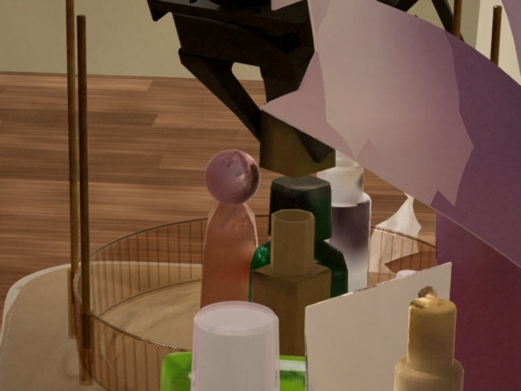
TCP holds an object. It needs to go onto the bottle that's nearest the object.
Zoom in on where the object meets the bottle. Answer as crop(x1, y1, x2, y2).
crop(230, 110, 400, 280)
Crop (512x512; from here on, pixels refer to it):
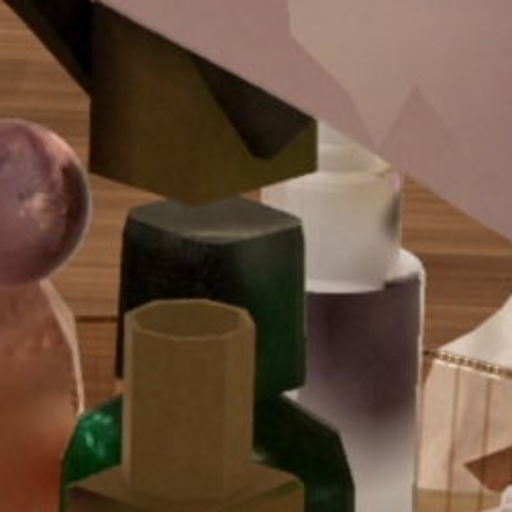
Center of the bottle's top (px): (190, 319)
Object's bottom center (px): (202, 170)
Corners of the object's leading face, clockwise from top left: (83, 171), (210, 135), (322, 170), (195, 207)
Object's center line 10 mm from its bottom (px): (203, 115)
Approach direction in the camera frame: [-0.02, 0.95, 0.31]
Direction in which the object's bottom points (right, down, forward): [-0.01, 0.95, 0.32]
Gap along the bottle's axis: 29.4 mm
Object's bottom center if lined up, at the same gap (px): (194, 159)
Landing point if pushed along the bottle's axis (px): (198, 332)
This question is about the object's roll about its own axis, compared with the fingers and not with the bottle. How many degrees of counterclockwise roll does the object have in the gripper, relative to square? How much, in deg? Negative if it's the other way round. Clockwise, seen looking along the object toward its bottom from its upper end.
-8
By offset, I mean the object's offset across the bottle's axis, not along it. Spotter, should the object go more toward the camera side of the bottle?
No
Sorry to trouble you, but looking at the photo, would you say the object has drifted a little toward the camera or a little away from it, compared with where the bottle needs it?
toward
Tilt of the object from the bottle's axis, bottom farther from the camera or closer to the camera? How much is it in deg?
1 deg farther
